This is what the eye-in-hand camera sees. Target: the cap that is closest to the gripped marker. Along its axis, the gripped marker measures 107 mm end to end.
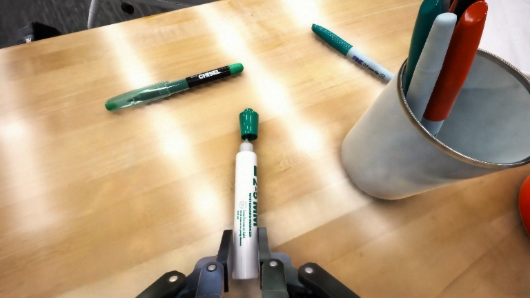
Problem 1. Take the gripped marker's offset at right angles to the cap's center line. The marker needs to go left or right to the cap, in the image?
Right
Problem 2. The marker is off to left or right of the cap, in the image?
Left
